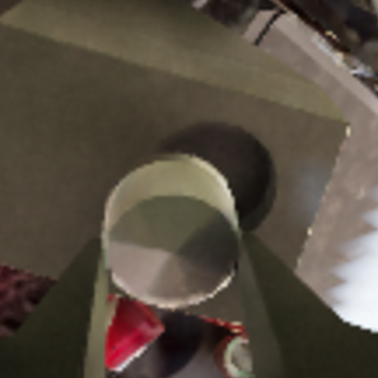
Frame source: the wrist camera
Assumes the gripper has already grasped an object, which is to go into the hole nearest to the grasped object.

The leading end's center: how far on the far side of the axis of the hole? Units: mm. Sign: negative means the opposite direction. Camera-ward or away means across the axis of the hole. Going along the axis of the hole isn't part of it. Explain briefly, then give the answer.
Leading end at [169, 208], hole at [210, 186]
Gap along the axis ≈ 18.5 mm
Pushed straight in, it lands at [168, 164]
Its miss has a component of 25.8 px towards the camera
Scale that way ≈ 5.53 px/mm
Offset = 25.8 / 5.53 = 4.7 mm
Answer: -4.7

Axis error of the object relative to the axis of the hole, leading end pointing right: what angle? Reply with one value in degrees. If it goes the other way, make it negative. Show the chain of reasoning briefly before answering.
Leading end at [169, 208]
10 mm back along its center line: [171, 243]
If it were straight, that would be at [170, 239]
The difference has a component of 0.8 px right
At about 7.6 px/mm, that's 0.8 / 7.6 = 0.1 mm
Its tail end leans asin(0.1 / 10) = 1° that way, so its leading end points left
Answer: -1
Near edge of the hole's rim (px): [204, 121]
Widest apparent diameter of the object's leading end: 125 px
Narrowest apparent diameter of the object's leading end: 110 px
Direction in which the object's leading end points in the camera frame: [-0.10, -0.30, 0.95]
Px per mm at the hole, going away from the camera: 5.5
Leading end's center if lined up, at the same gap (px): [218, 233]
